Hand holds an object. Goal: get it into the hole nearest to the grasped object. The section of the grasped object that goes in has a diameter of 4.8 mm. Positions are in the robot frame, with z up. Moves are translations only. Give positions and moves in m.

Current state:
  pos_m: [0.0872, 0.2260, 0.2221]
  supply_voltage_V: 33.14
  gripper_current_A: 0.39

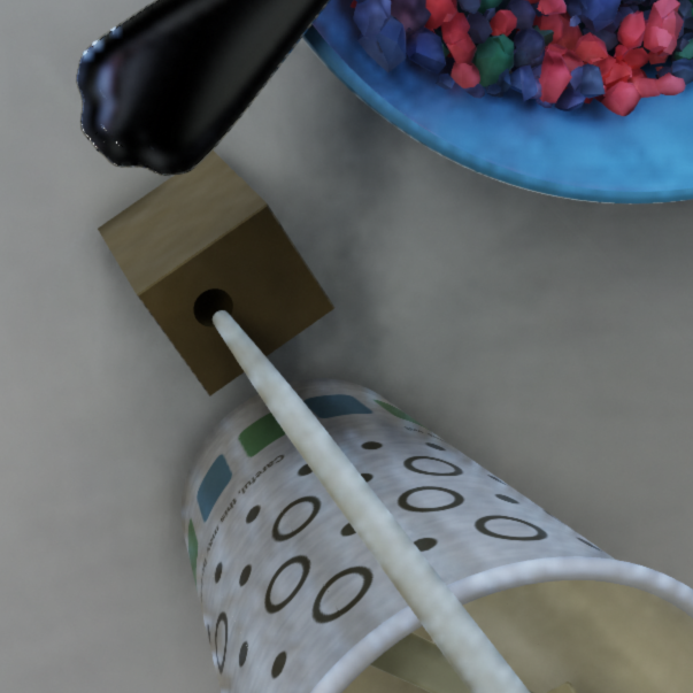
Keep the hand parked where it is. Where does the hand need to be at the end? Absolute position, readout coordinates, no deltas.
[0.0872, 0.2260, 0.2221]
